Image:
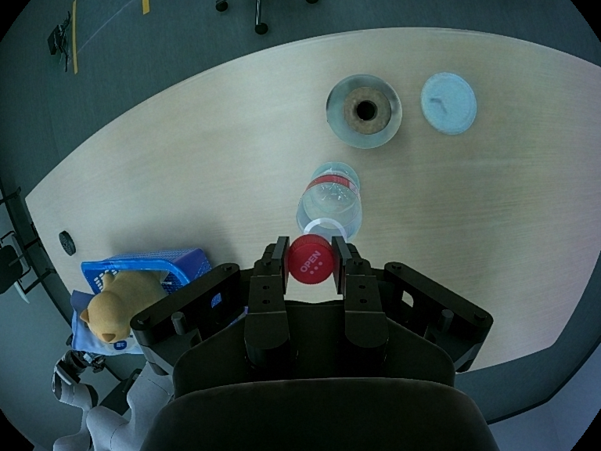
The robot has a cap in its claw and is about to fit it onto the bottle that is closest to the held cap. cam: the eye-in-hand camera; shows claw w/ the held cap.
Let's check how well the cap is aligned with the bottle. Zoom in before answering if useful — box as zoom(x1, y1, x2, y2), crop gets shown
zoom(260, 160, 370, 270)
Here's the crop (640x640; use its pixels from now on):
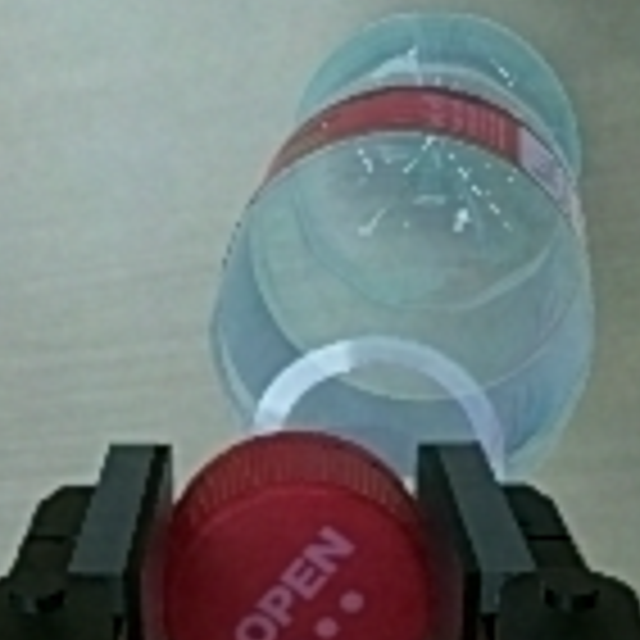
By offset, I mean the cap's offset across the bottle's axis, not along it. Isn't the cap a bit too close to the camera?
No
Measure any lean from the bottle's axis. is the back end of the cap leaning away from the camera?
no
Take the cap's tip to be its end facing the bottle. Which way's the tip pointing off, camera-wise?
Away from the camera.
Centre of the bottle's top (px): (376, 456)
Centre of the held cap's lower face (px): (295, 552)
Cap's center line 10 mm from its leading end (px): (297, 591)
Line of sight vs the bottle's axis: 29.9 degrees
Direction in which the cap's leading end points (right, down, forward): [0.02, -0.29, 0.96]
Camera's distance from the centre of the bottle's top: 17.6 cm
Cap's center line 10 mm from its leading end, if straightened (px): (281, 603)
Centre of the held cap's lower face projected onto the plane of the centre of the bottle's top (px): (322, 453)
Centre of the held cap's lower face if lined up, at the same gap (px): (355, 556)
